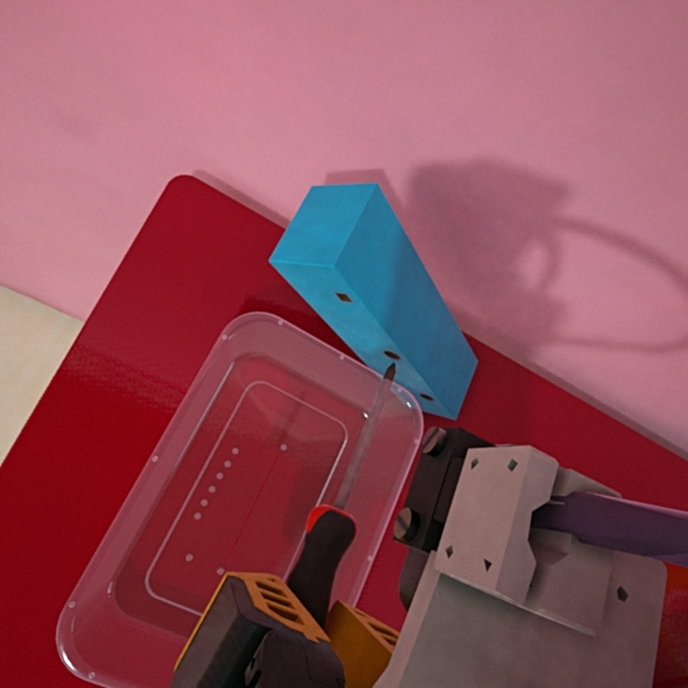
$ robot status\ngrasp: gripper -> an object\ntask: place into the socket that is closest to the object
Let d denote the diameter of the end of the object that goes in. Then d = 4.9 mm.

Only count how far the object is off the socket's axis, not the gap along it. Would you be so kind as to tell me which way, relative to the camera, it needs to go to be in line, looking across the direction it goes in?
Away from the camera
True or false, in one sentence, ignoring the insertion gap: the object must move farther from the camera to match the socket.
True, it must move farther from the camera.
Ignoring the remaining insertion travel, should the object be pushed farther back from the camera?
Yes.
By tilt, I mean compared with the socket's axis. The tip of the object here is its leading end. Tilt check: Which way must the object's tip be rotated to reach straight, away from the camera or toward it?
The tip must be rotated 3° toward the camera.
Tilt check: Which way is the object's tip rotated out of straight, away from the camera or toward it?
The tip is rotated 3° away from the camera.
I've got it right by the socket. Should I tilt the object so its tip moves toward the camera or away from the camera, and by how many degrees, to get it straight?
Tip toward the camera, 3°
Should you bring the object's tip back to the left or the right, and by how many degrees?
The right, 2°
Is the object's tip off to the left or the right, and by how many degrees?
The left, 2°
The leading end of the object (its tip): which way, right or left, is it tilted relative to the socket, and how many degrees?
Left, 2°
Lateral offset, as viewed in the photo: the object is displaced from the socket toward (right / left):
Right
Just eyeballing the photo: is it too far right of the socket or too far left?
It's too far right.
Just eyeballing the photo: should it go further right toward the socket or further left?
It should go further left.
